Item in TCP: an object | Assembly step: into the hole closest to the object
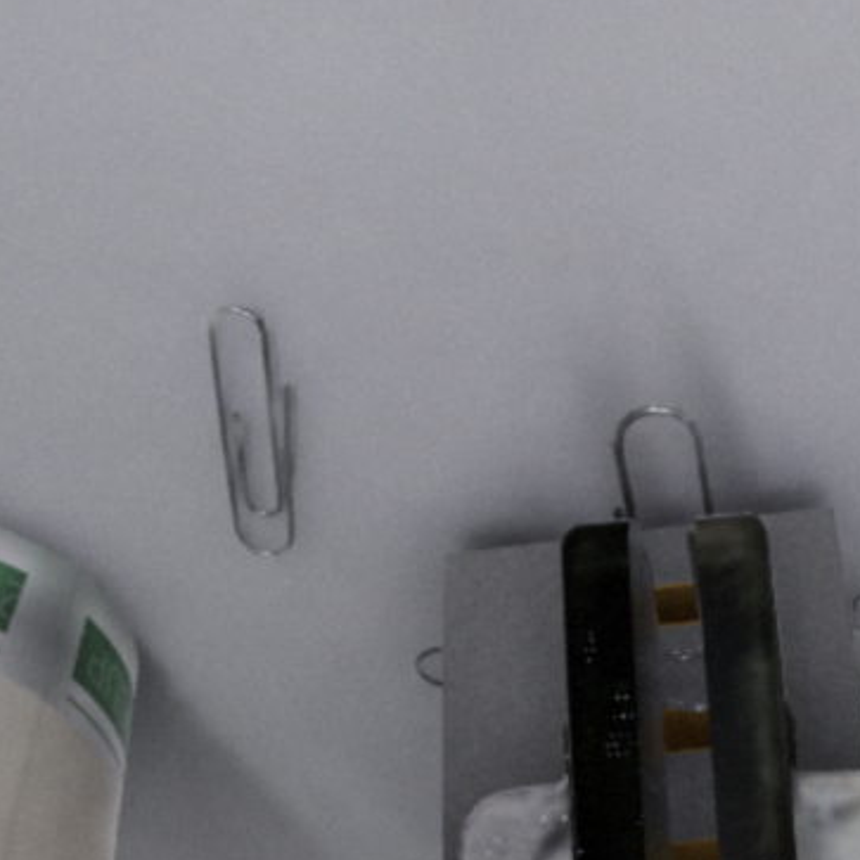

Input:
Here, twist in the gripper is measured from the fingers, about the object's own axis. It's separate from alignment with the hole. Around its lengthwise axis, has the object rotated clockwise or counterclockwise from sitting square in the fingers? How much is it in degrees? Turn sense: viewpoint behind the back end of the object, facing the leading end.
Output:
counterclockwise, 1 degree
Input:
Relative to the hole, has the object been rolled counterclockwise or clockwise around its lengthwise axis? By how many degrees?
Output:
clockwise, 1 degree
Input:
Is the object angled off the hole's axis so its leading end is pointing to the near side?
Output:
yes
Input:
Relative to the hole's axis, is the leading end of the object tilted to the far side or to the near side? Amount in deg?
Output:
near side, 15 degrees
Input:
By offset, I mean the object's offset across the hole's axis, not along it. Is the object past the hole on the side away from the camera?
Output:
No
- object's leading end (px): (701, 710)
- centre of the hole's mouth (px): (705, 727)
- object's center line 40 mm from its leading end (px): (657, 475)
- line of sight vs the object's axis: 37 degrees
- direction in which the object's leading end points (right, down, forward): [0.09, 0.78, 0.62]
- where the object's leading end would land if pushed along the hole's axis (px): (712, 744)
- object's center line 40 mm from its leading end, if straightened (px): (655, 560)
